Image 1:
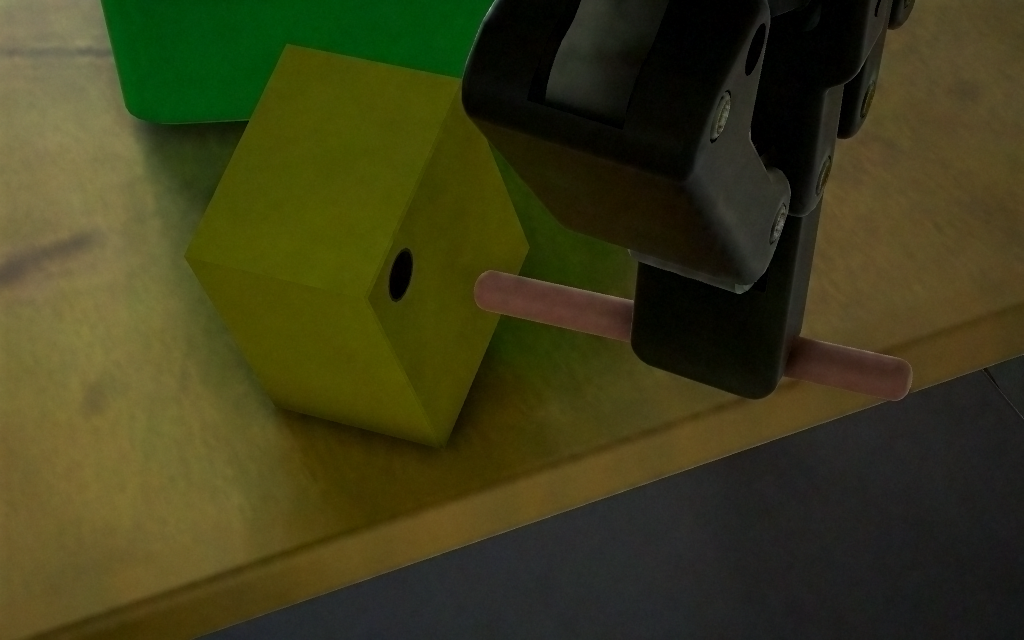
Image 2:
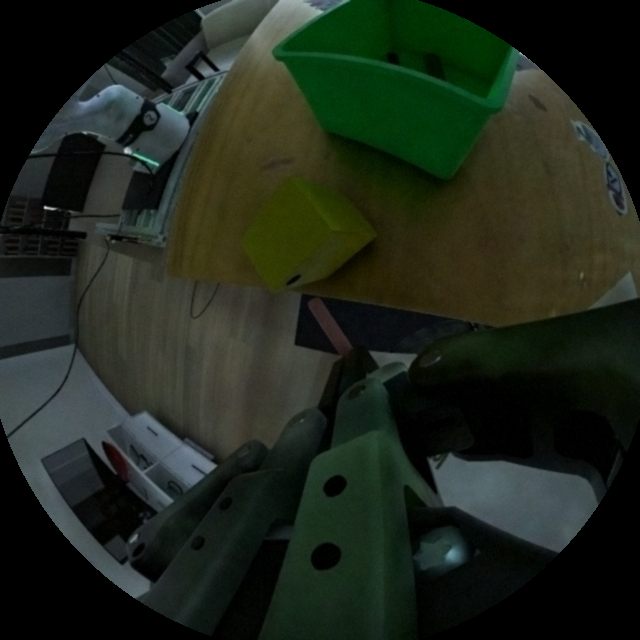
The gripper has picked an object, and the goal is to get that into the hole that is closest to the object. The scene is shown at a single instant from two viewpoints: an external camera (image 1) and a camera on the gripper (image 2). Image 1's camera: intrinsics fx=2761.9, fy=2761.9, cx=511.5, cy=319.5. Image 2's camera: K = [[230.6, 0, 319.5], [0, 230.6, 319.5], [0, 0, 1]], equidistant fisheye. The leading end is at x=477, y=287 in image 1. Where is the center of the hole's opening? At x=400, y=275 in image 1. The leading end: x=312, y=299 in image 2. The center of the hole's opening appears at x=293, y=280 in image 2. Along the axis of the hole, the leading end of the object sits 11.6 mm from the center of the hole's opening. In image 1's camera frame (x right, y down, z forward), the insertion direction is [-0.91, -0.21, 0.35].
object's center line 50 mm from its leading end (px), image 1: x=801, y=358
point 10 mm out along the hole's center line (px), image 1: x=462, y=289
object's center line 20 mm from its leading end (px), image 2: x=338, y=339
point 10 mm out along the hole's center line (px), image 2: x=306, y=299
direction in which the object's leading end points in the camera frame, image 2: [-0.55, -0.83, 0.07]
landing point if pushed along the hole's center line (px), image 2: x=297, y=277
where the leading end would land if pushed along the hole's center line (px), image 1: x=406, y=271
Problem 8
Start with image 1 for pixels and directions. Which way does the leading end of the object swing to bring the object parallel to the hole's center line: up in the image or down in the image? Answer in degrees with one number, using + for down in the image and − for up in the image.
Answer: -1
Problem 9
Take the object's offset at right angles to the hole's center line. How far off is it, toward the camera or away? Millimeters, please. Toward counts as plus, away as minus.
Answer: -1.8 mm
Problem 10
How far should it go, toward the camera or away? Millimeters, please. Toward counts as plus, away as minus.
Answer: +1.8 mm
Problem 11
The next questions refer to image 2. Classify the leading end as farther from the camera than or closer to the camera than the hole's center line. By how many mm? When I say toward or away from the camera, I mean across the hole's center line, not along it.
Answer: farther, 0.2 mm
